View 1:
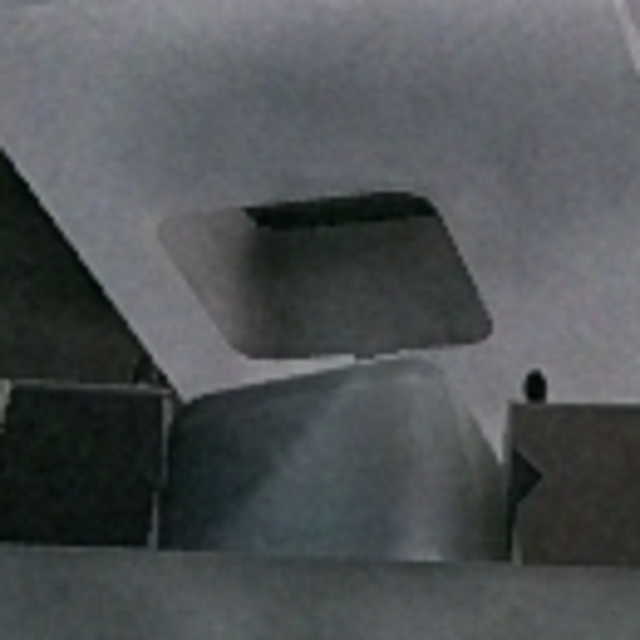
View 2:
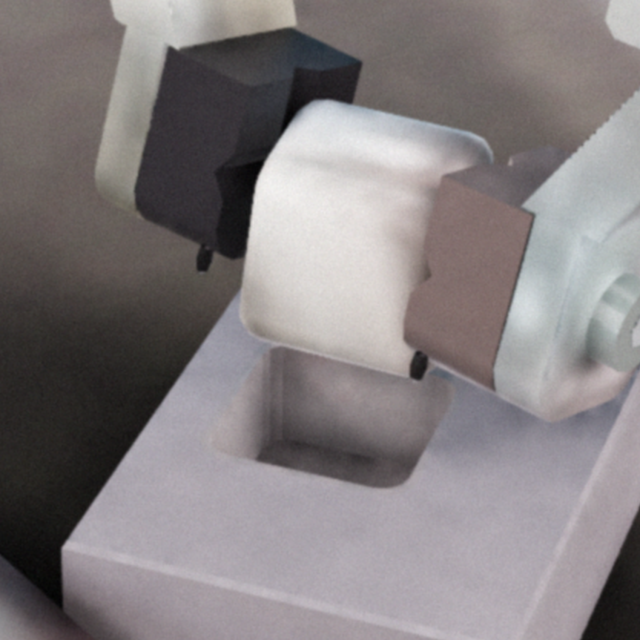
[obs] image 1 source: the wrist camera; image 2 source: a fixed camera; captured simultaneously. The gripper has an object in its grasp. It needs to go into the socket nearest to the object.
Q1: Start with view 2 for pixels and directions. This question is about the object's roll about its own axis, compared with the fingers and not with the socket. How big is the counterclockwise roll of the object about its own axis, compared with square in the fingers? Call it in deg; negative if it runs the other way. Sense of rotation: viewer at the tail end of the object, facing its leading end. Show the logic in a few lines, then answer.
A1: Across its leading end, its midline runs from [258, 301] to [449, 348]
Square in the fingers, that would run from [275, 286] to [433, 364]
So it's rolled about 22° counterclockwise
Final answer: 22
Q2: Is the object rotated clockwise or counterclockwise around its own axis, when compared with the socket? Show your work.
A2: Across its leading end, its midline runs from [258, 301] to [449, 348]
Matched to the socket, that would run from [260, 298] to [447, 351]
So it's rolled about 4° counterclockwise
Final answer: Counterclockwise
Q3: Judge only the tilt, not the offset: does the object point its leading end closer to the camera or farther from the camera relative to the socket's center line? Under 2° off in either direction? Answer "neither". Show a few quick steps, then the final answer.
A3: If it were straight, the object would be seen about 57° from end-on
It's seen about 60° from end-on
Its tail end leans 60 - 57 = 3° farther from the camera, so its leading end points closer to the camera
Final answer: Closer
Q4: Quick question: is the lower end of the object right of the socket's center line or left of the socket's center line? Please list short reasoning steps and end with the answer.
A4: Leading end at [353, 324], socket at [333, 414]
Gap along the axis ≈ 10.8 mm
Pushed straight in, it lands at [350, 423]
Its miss has a component of 17.0 px right
Scale that way ≈ 10.95 px/mm
Offset = 17.0 / 10.95 = 1.6 mm
Final answer: Right
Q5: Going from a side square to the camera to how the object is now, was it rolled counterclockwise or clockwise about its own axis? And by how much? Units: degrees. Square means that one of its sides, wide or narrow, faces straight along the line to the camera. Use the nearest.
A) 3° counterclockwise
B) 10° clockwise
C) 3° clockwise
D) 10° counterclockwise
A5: B
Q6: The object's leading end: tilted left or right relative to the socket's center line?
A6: Left
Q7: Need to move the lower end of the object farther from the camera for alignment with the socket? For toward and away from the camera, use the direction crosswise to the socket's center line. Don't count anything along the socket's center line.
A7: Yes
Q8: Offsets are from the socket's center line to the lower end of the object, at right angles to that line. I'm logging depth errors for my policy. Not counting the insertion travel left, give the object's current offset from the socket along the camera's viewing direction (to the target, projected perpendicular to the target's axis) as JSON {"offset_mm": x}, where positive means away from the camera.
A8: {"offset_mm": -1.4}
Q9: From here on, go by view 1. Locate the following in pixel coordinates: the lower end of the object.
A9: [345, 430]
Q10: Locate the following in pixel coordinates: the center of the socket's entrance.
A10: [327, 281]
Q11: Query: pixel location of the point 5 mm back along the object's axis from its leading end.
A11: [343, 497]
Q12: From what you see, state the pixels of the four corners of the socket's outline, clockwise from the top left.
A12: [143, 217], [427, 187], [503, 342], [241, 364]
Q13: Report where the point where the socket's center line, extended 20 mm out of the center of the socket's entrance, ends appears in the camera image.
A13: [298, 556]
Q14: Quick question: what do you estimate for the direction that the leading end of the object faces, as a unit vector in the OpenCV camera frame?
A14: [0.07, -0.78, 0.62]
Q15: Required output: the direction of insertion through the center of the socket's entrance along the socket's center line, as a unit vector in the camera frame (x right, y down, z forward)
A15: [0.12, -0.84, 0.53]
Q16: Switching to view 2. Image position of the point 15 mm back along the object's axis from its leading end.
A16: [375, 178]
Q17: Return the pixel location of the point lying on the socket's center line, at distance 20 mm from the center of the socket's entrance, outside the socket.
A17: [338, 229]
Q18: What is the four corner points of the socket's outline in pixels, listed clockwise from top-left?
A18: [271, 340], [463, 381], [400, 493], [200, 448]
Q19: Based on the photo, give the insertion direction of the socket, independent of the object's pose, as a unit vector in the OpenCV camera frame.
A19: [0.02, 0.87, 0.50]
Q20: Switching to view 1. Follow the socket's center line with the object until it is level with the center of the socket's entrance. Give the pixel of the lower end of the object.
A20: [359, 286]
